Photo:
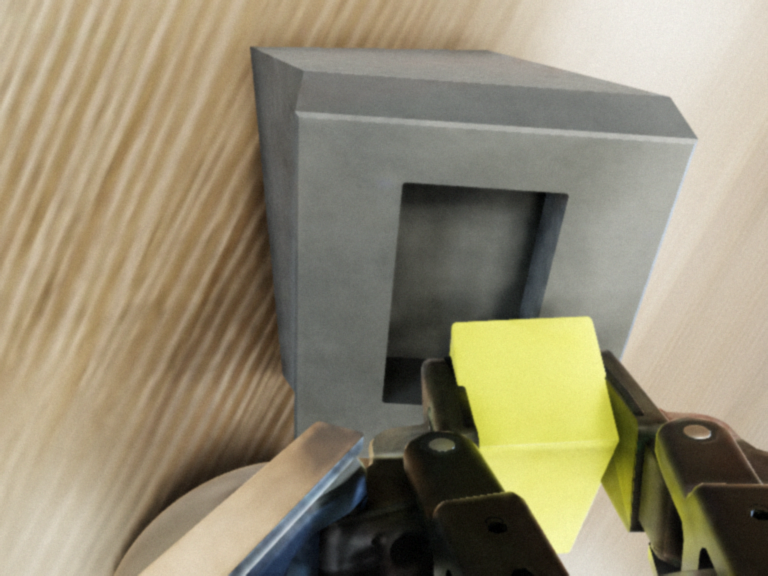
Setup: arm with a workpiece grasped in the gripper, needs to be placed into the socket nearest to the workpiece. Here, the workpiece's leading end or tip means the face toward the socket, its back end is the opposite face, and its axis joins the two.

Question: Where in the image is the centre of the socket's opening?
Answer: (465,309)

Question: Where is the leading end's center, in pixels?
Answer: (507,391)

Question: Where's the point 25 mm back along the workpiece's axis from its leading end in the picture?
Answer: (523,490)

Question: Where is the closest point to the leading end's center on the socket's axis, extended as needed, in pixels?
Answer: (468,334)

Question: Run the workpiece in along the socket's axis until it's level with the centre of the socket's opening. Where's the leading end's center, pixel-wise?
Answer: (503,365)

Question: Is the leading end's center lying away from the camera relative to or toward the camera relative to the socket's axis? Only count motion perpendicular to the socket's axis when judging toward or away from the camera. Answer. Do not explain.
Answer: away

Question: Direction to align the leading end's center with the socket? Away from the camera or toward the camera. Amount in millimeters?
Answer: toward, 19.5 mm

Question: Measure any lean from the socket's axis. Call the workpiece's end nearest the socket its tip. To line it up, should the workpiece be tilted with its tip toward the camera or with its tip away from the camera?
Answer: Tilt it 14° with its tip away from the camera.

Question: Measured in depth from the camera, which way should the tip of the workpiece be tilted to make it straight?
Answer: Away from the camera

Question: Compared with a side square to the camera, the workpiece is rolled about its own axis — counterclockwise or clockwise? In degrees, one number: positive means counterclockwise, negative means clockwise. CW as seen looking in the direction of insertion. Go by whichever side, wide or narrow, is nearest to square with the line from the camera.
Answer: -10

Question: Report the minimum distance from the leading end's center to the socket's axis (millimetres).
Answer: 20.7 mm
